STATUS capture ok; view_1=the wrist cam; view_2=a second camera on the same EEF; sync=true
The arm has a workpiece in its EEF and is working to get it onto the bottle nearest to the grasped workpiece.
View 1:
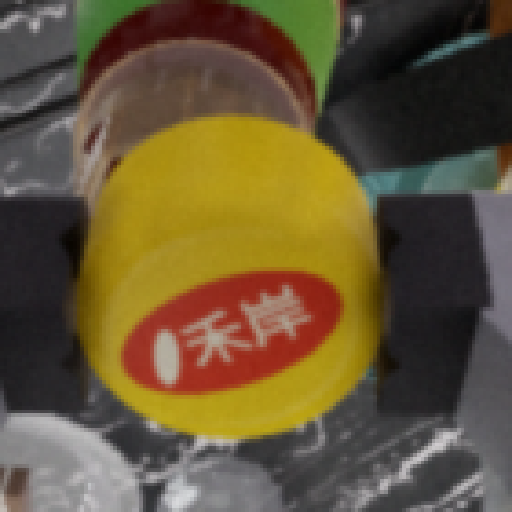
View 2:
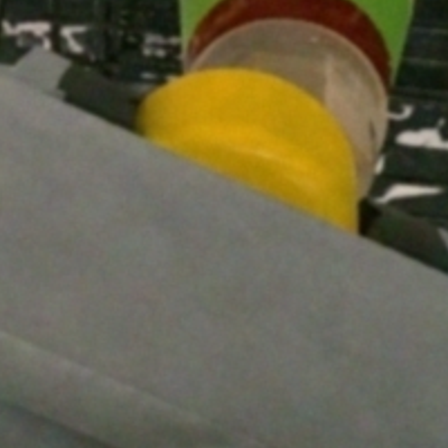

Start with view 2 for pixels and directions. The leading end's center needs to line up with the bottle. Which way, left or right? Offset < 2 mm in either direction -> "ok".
Right

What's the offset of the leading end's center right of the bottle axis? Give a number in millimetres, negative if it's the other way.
-5

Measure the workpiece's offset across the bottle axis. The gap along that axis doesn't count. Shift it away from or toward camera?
Away

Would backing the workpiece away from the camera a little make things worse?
No
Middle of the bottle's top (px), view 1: (182, 227)
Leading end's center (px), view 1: (232, 239)
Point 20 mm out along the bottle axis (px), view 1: (169, 334)
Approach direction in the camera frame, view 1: [0.09, -0.46, 0.88]
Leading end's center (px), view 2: (234, 176)
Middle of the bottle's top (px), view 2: (275, 182)
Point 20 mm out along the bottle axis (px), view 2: (265, 279)
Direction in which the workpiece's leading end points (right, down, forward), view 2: [0.10, -0.37, 0.93]
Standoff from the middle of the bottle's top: 3 mm
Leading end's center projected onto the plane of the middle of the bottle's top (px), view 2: (236, 165)
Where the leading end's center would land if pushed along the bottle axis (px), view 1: (233, 227)

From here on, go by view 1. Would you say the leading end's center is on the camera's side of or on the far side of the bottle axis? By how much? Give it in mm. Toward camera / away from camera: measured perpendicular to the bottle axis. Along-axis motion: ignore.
1 mm to the camera's side
